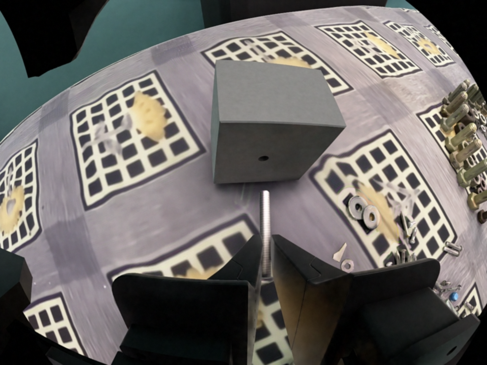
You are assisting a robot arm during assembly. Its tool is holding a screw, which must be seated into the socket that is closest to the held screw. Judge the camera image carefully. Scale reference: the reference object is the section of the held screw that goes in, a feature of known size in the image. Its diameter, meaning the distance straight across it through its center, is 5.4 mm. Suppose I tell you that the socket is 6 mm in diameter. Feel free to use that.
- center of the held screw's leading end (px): (264,191)
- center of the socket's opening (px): (263,158)
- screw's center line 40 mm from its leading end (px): (265,266)
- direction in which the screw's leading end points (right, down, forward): [0.00, -0.95, 0.30]
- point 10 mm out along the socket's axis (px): (266,174)
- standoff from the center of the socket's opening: 18.5 mm
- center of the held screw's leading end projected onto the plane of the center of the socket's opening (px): (259,161)
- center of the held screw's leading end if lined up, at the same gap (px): (268,189)

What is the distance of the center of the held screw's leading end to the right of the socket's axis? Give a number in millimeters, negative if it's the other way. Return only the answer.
-2.6

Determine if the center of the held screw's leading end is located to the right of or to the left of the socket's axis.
left

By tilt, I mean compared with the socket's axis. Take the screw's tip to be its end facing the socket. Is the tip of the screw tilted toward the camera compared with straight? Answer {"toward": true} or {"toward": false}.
{"toward": true}

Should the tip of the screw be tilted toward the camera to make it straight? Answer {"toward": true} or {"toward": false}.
{"toward": false}

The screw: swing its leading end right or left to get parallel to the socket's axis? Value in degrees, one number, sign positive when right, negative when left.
-7

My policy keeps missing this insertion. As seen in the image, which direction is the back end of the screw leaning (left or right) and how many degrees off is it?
Left, 7 degrees
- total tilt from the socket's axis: 8°
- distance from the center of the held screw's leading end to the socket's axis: 3.6 mm
